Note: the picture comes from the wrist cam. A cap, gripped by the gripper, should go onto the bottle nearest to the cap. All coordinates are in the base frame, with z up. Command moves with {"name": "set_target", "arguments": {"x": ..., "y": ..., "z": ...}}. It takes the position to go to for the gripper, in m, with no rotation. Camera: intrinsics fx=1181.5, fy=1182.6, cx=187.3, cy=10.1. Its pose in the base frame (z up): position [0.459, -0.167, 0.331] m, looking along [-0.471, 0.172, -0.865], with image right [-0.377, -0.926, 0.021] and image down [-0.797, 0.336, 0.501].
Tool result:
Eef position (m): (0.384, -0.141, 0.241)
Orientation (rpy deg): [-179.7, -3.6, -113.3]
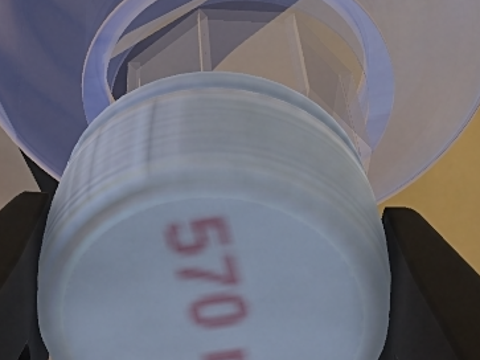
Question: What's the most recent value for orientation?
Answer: [-179.7, -3.6, -113.3]
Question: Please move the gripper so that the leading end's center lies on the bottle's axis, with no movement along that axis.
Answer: {"name": "set_target", "arguments": {"x": 0.383, "y": -0.144, "z": 0.241}}
